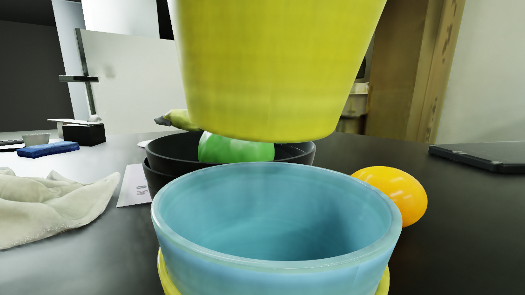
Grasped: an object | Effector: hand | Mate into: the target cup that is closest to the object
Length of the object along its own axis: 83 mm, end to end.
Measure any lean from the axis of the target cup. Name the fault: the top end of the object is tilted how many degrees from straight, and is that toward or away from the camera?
9 degrees toward the camera

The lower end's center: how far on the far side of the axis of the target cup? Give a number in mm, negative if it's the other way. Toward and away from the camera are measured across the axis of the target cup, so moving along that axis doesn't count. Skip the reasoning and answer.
+15.2

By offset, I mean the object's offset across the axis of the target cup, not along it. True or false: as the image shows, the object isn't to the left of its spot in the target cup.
False

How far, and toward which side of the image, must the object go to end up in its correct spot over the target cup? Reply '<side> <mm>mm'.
right 3.4mm

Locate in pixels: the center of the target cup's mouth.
(267, 190)

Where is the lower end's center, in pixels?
(260, 121)

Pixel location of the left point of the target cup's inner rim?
(167, 186)

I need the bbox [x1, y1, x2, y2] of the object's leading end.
[189, 107, 333, 145]

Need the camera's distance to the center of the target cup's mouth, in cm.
8.2 cm

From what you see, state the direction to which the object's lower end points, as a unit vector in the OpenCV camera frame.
[-0.05, 0.91, 0.41]

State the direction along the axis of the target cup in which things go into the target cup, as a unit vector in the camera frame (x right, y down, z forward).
[0.01, 0.96, 0.27]

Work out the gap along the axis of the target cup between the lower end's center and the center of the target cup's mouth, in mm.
22.8 mm

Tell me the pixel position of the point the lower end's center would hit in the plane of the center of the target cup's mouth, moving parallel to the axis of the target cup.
(259, 176)

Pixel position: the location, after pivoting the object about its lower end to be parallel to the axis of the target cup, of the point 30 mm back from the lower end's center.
(261, 36)
